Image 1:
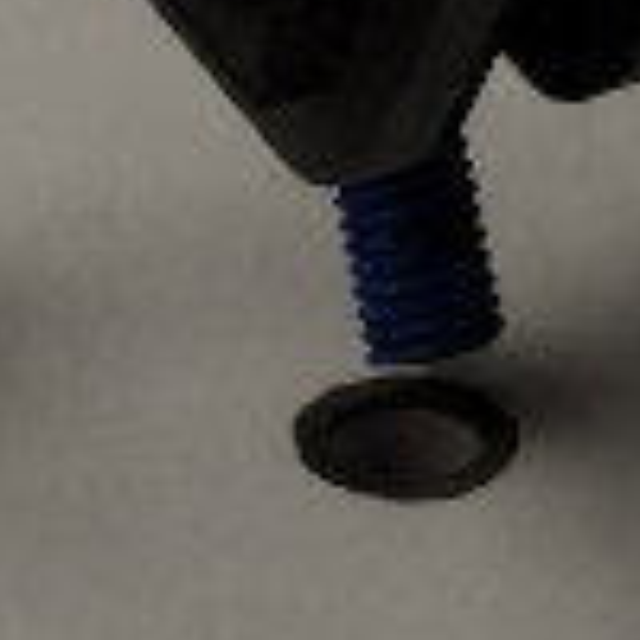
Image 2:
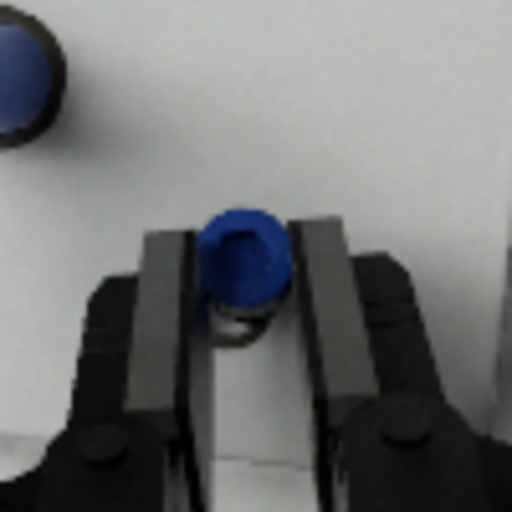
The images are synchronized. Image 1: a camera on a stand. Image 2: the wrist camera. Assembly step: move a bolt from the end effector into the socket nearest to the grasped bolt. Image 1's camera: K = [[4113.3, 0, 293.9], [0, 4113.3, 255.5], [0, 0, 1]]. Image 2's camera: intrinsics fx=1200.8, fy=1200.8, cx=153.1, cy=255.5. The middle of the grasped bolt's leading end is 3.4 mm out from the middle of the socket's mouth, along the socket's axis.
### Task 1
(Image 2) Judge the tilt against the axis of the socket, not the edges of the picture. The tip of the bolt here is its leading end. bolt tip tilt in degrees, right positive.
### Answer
-2
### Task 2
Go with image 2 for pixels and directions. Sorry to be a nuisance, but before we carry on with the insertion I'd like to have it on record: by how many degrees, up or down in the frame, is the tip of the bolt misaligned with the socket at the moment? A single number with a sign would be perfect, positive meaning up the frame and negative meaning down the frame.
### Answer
-23°
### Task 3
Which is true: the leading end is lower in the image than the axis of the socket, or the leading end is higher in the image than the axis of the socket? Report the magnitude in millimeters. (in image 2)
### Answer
Higher, 2 mm
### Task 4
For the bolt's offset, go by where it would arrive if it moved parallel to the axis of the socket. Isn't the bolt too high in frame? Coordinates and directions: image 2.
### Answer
Yes
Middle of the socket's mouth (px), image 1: (405, 436)
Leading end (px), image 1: (435, 347)
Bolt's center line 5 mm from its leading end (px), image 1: (418, 260)
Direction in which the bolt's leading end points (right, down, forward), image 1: [0.20, 0.96, 0.17]
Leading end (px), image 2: (252, 299)
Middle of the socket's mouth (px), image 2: (230, 307)
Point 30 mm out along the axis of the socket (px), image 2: (204, 358)
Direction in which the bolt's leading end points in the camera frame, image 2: [0.12, 0.22, 0.97]
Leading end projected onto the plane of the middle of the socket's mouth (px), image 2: (254, 294)
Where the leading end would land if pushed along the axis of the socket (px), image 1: (434, 399)
